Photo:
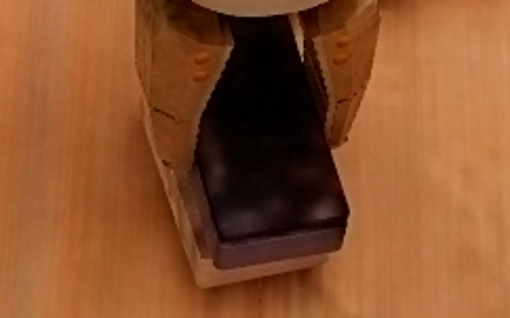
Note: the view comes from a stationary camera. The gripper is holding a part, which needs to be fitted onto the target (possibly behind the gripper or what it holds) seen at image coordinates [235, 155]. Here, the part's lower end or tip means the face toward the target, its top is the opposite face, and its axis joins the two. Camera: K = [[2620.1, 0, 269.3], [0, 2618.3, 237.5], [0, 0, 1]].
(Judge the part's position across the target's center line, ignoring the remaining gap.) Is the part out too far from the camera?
No
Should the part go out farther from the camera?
Yes
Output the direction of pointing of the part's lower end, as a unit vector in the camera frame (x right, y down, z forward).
[-0.10, 0.53, 0.85]
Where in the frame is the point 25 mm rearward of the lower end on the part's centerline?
(249, 113)
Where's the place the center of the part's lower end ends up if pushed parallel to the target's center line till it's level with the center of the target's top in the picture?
(242, 161)
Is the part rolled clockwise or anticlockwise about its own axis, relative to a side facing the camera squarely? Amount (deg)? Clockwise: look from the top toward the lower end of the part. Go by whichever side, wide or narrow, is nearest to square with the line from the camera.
anticlockwise, 22 degrees
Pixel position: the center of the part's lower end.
(244, 145)
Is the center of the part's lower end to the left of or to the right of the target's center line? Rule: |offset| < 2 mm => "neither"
right
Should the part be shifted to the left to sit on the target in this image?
Yes
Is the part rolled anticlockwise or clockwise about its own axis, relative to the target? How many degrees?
clockwise, 2 degrees
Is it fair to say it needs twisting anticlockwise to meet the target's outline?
Yes
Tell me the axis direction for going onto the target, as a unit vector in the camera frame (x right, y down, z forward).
[-0.07, 0.57, 0.82]
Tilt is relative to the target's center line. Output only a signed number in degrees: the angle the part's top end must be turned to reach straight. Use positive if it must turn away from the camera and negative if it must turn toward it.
3
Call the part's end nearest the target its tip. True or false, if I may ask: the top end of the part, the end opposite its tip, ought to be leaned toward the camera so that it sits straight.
False
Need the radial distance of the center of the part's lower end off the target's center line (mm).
4.8 mm
